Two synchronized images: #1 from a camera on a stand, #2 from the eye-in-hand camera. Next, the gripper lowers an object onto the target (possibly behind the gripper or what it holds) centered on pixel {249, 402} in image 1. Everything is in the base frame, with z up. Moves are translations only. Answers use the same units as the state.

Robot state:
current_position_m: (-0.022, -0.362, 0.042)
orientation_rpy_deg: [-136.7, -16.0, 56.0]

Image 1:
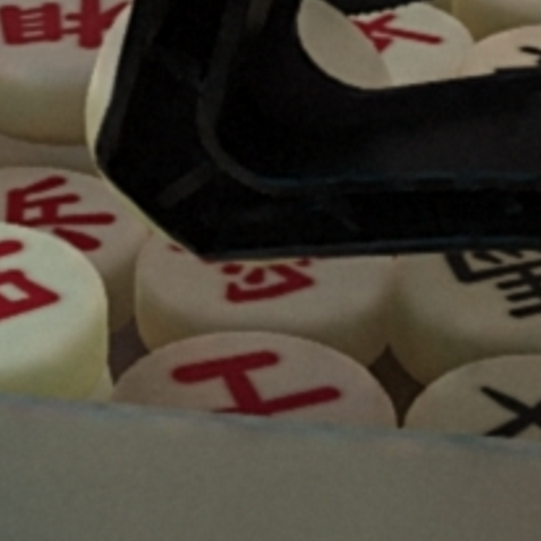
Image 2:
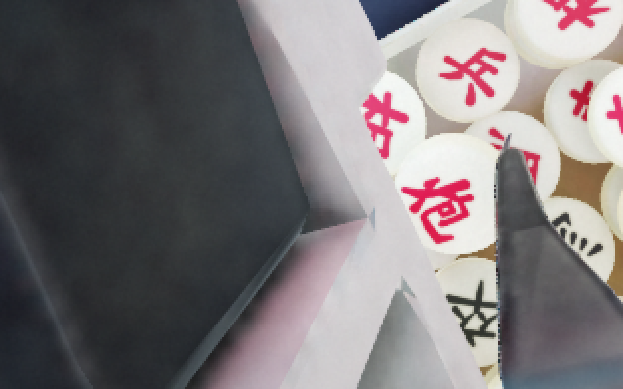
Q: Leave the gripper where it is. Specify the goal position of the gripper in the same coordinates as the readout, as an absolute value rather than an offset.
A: (-0.022, -0.362, 0.042)

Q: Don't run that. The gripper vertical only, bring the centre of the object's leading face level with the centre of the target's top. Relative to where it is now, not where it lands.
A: (0.000, 0.000, -0.019)
